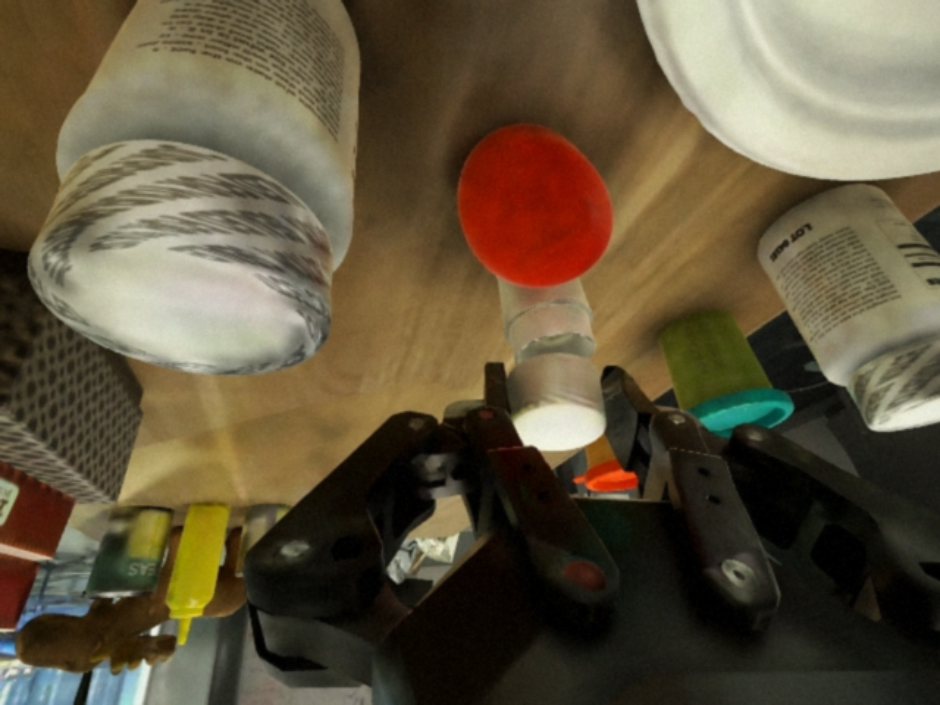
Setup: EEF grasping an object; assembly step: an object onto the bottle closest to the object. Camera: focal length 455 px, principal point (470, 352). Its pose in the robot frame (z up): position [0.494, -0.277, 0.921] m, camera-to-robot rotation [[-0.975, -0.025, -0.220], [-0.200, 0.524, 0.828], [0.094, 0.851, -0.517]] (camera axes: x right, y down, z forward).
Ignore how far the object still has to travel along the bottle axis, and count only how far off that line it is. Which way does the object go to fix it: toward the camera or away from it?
Toward the camera, 2.8 mm.

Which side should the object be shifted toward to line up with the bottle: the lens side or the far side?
the lens side

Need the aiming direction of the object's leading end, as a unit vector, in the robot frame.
[-0.14, 0.10, -0.99]

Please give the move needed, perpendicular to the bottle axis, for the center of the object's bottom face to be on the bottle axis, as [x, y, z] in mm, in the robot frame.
[-1.3, -3.8, 0.0]

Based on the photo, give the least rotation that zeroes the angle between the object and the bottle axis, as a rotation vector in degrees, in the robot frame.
[-6, -8, 0]

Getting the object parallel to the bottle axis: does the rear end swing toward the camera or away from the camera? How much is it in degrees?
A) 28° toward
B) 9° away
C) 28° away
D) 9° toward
B

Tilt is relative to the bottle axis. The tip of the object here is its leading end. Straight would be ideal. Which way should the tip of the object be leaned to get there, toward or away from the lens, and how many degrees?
Toward the lens, 9°
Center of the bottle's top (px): (554, 355)
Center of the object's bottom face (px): (552, 381)
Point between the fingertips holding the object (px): (548, 385)
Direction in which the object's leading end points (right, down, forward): [0.02, -0.78, 0.62]
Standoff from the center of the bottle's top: 8.5 mm
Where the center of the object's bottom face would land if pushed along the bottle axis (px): (547, 361)
